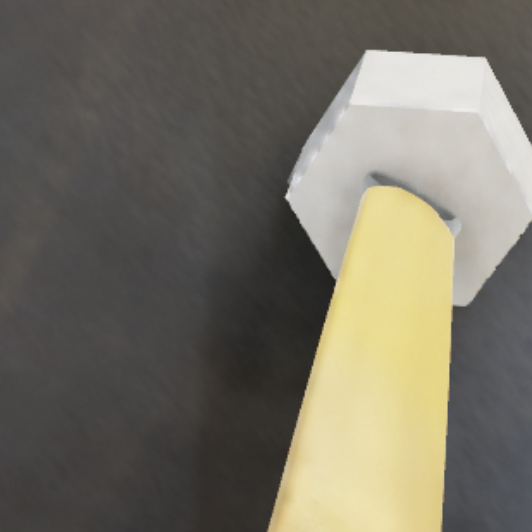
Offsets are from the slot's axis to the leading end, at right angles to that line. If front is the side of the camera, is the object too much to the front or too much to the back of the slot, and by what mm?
Too much to the front, 1.8 mm.
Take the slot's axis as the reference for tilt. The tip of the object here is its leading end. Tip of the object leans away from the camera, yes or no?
Yes
